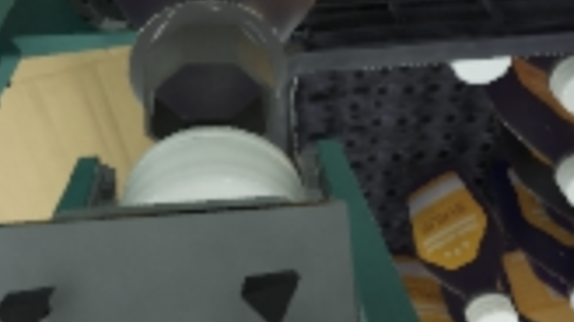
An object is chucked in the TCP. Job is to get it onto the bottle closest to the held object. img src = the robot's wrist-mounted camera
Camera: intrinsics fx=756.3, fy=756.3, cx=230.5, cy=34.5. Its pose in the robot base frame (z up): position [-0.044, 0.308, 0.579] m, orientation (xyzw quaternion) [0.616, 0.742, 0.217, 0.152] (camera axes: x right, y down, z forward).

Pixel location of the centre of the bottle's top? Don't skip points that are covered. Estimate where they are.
(210, 113)

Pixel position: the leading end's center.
(213, 206)

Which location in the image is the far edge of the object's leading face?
(215, 280)

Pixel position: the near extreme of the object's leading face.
(210, 124)

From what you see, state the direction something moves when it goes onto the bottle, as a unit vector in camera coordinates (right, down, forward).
[-0.04, -0.51, 0.86]

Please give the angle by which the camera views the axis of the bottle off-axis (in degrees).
37°

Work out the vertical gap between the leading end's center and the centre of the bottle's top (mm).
24 mm

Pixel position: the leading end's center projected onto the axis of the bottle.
(212, 185)

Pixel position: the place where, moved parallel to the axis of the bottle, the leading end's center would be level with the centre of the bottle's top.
(210, 132)

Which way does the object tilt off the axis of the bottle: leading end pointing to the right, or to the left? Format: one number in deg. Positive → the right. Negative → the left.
0

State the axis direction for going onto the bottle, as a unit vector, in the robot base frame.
[0.00, 0.00, -1.00]

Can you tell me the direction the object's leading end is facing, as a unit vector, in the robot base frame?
[0.16, 0.04, -0.99]

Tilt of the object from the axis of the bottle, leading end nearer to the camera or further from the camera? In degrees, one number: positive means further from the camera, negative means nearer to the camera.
10

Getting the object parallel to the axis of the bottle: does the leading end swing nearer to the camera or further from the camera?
nearer

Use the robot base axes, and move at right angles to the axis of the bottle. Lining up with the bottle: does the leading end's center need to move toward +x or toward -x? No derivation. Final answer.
-x

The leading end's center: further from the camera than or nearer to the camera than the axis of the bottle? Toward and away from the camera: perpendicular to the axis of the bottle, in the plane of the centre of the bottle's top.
further

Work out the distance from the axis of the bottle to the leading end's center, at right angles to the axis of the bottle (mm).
5 mm
